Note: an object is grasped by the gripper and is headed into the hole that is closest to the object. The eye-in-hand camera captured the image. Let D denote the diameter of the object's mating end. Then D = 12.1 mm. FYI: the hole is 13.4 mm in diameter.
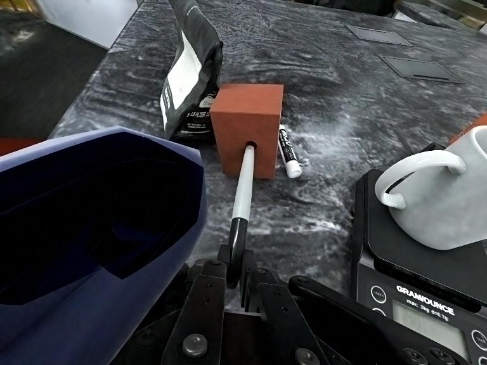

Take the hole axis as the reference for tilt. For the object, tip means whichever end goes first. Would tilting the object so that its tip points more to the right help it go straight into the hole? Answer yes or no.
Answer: yes
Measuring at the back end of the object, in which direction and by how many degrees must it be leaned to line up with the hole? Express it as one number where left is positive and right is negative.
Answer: +4°
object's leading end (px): (250, 147)
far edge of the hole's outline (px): (249, 150)
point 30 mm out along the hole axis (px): (246, 166)
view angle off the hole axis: 43 deg
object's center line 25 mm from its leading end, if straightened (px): (246, 164)
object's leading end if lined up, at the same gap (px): (250, 146)
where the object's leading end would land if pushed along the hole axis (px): (250, 147)
